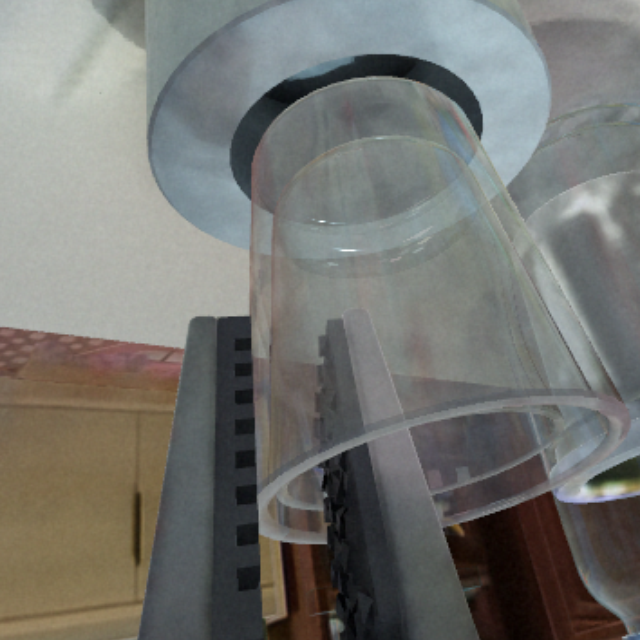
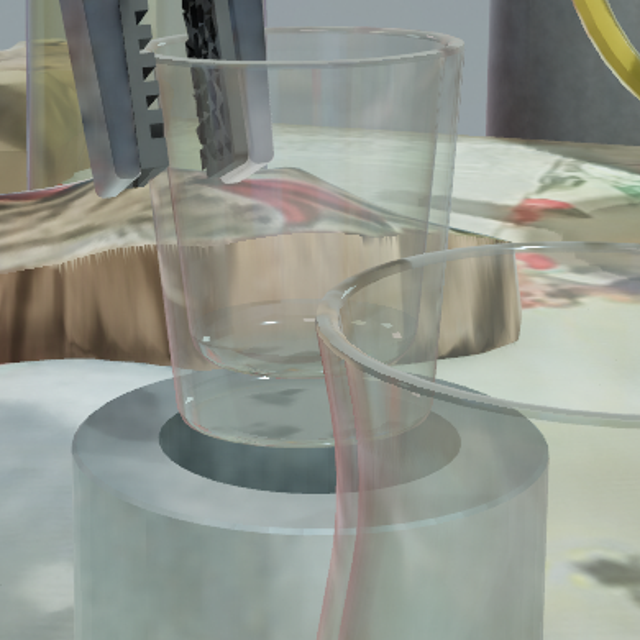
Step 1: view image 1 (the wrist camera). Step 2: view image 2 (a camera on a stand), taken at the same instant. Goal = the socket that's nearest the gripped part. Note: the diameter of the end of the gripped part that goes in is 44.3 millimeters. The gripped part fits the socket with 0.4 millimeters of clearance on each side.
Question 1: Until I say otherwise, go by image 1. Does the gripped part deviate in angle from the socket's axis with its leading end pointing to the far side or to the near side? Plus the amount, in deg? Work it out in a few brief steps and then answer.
If it were straight, the gripped part would be seen about 51° from end-on
It's seen about 48° from end-on
Its back end leans 51 - 48 = 3° to the near side, so its leading end points to the far side
Answer: far side, 3°
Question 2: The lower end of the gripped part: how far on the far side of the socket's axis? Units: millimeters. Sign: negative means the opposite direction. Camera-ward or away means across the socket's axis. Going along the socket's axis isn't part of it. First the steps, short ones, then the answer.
Image 1: leading end at (364, 159), socket at (360, 152)
Image 2: leading end at (304, 412), socket at (309, 436)
Let g be the gap along the axis, d the offset away from image 1's camera, and s the offset to the right in image 1
s ≈ 0.3 mm
In image 1 it looks 1.2 mm out along the axis: 0.77 g + 0.64 d = 1.2
In image 2 it looks 3.5 mm out along the axis: 0.94 g - 0.29 d + 0.18 s = 3.5
Solving: g = 3.1 mm, d = -1.8 mm
Answer: -1.8
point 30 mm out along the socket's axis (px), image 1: (396, 299)
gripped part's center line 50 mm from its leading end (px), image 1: (433, 438)
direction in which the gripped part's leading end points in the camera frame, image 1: [-0.22, -0.78, 0.59]
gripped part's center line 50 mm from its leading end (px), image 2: (298, 82)
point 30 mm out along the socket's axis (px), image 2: (311, 242)
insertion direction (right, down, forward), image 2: [0.00, 0.98, 0.20]
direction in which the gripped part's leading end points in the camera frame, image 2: [0.02, 0.99, 0.15]
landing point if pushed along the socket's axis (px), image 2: (304, 432)
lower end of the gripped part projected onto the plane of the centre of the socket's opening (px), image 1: (360, 145)
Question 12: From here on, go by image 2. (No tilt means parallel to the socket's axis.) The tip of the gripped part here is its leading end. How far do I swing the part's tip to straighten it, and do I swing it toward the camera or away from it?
3°, away from the camera
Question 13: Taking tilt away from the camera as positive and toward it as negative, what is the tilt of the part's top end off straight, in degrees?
+3°
